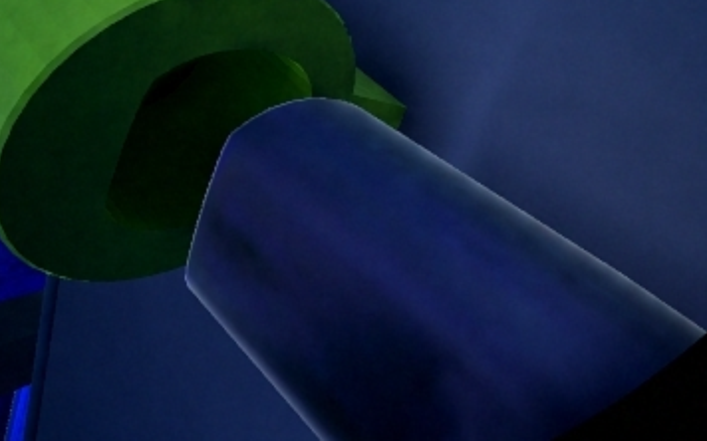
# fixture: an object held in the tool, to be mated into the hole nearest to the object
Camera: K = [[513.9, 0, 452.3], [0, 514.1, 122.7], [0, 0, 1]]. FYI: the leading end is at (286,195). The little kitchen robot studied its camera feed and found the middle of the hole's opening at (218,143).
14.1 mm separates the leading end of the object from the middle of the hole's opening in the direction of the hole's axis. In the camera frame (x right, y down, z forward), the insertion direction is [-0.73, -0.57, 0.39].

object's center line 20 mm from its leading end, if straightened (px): (377,289)

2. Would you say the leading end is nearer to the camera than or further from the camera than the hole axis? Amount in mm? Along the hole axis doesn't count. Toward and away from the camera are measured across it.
1.4 mm further

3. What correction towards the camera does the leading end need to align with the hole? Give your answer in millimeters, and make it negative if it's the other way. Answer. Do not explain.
+1.4
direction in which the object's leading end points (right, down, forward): [-0.76, -0.44, 0.47]
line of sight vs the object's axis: 51.7°
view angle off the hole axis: 50.7°
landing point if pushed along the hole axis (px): (233,139)
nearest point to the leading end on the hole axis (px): (272,200)

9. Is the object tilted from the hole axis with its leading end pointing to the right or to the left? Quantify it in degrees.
4.4° left

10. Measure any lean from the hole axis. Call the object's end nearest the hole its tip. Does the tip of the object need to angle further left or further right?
Further right
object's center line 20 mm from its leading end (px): (380,274)

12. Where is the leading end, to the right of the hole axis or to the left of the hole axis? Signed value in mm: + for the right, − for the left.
+2.0

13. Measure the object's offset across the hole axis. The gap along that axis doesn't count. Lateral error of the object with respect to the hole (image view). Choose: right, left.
Right

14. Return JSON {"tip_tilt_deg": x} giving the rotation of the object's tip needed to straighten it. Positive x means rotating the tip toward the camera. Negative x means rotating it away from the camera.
{"tip_tilt_deg": 7.7}
